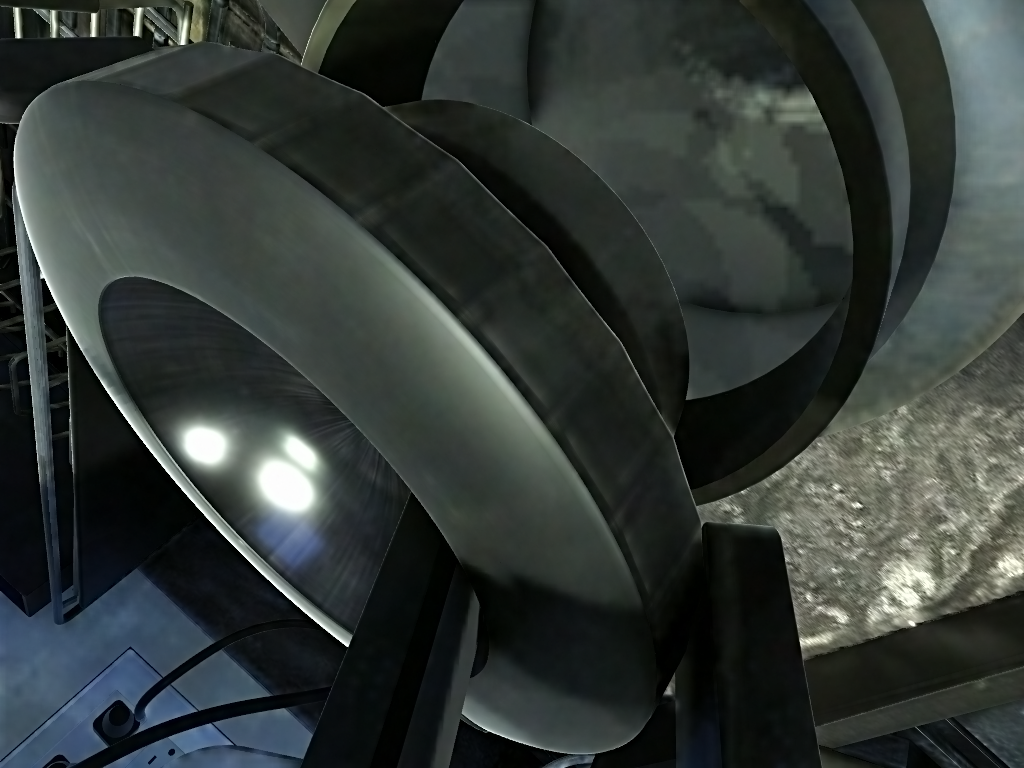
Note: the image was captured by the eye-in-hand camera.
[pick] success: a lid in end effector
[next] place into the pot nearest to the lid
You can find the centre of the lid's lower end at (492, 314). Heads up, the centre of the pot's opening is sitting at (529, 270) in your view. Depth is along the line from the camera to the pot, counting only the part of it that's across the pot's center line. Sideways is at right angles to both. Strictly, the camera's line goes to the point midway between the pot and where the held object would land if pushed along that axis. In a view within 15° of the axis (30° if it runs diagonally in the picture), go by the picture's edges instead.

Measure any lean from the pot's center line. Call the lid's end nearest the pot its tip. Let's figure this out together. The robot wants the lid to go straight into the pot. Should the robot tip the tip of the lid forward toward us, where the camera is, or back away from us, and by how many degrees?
Back away from us, 9 degrees.
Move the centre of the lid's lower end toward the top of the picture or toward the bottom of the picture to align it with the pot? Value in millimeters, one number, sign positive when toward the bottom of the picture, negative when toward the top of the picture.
-1.6
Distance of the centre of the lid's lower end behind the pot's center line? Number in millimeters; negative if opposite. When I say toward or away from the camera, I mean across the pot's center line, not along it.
4.0
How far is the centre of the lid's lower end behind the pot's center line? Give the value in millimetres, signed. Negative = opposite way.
4.0
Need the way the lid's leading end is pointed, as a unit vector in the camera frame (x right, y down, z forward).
[0.56, -0.58, 0.59]
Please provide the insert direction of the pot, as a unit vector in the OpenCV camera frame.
[0.48, -0.51, 0.71]
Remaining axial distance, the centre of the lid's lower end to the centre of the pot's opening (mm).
9.0 mm
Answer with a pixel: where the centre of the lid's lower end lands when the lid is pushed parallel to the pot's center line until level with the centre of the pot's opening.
(520, 290)
